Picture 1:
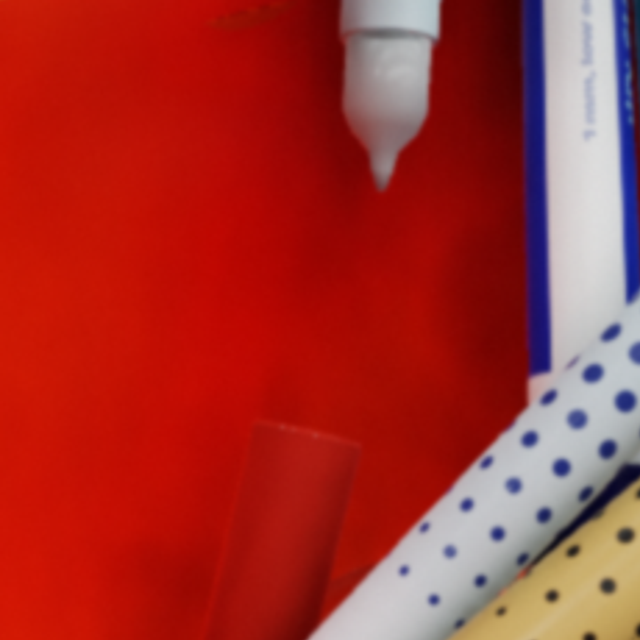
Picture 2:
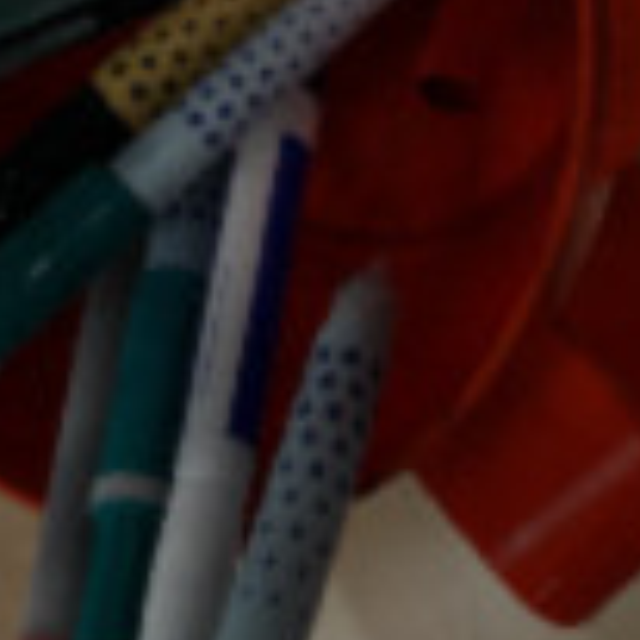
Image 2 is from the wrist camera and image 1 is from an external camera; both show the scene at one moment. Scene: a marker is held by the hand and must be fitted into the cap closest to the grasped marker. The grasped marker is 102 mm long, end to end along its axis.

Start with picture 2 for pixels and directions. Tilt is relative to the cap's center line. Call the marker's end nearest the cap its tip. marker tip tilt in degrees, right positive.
-4
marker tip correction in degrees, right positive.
4
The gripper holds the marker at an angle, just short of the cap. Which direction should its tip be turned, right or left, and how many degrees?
Right, 4 degrees
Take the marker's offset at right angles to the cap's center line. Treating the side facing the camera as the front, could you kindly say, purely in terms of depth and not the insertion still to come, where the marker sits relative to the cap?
Behind it
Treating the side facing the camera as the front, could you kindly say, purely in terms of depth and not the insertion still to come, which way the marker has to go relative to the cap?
Toward the front
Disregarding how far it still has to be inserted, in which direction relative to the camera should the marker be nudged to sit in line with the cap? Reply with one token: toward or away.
toward
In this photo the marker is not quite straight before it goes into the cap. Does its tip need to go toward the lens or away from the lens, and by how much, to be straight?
Toward the lens, 12°
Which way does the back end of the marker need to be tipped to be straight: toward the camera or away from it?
The back end needs to be tipped away from the camera.
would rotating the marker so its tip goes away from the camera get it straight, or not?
no
